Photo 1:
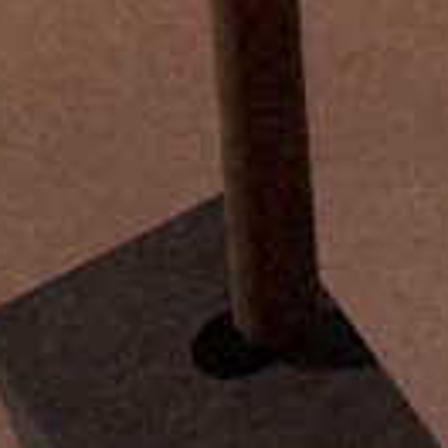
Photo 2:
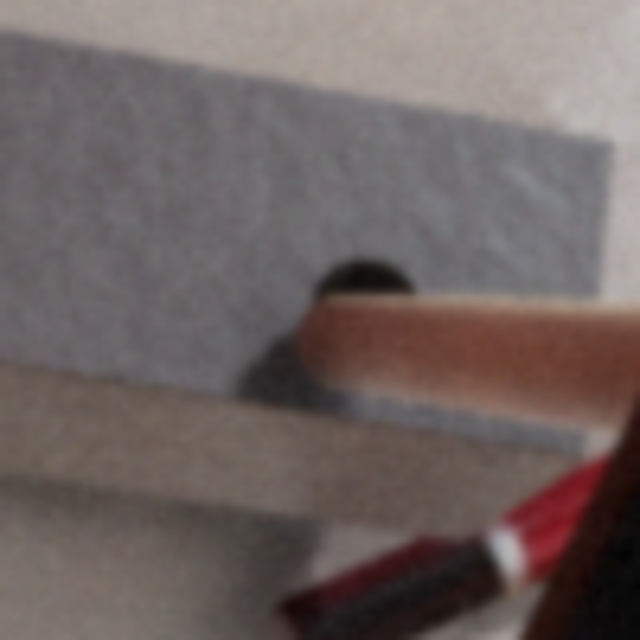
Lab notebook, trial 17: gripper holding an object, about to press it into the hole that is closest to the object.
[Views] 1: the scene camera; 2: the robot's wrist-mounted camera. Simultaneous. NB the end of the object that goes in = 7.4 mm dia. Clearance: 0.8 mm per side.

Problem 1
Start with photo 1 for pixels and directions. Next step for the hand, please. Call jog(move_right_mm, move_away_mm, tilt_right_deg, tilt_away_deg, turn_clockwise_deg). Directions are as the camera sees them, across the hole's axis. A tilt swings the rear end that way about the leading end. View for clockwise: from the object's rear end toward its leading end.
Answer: jog(-3.2, 1.7, -14, -5, 0)

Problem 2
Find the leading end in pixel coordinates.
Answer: [278, 329]

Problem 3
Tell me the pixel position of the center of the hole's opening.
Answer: [241, 341]

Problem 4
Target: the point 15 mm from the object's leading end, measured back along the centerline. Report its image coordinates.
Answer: [267, 177]

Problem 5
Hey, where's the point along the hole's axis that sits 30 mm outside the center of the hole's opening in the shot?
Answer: [139, 73]

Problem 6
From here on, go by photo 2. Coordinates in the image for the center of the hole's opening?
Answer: [367, 313]

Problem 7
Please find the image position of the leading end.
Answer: [338, 341]

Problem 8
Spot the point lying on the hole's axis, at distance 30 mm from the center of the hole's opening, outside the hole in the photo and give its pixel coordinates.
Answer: [462, 212]

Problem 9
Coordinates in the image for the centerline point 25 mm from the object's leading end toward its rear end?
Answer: [415, 348]

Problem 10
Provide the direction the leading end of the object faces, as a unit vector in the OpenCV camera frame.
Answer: [-0.26, 0.08, 0.96]

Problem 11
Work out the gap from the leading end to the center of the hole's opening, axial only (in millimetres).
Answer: 1.2

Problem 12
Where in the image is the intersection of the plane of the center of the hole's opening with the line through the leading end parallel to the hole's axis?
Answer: [335, 344]

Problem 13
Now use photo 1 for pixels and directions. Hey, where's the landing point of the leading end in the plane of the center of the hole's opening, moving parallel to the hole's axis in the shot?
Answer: [282, 340]

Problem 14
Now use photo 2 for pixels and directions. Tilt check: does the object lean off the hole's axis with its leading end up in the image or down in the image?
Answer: up

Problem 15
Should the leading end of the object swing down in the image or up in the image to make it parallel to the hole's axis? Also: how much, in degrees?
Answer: 14° down
